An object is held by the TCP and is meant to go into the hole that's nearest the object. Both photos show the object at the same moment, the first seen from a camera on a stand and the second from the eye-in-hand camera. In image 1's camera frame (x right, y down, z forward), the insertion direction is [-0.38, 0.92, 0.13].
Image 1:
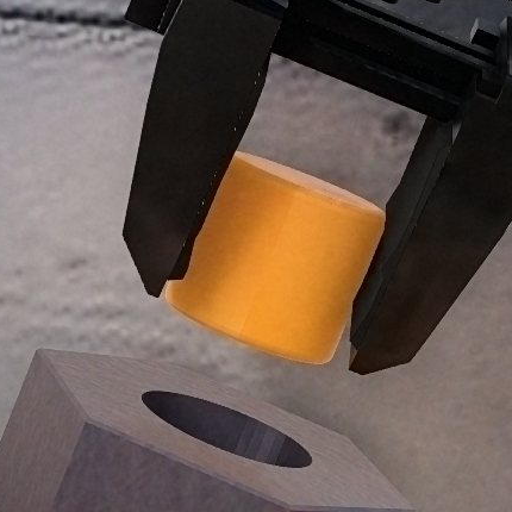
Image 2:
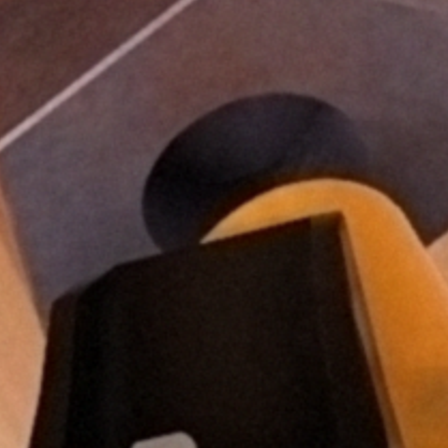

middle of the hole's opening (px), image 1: (227, 428)
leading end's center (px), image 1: (246, 331)
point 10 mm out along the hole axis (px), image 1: (251, 369)
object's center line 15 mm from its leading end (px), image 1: (282, 241)
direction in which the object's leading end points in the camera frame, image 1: [-0.37, 0.92, 0.08]
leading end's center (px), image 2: (294, 270)
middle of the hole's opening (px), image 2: (259, 185)
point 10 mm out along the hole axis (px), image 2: (285, 249)
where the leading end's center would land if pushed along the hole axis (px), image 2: (252, 169)
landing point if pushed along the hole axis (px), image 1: (210, 421)
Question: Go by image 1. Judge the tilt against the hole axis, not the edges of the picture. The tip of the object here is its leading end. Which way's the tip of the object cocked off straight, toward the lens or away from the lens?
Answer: Toward
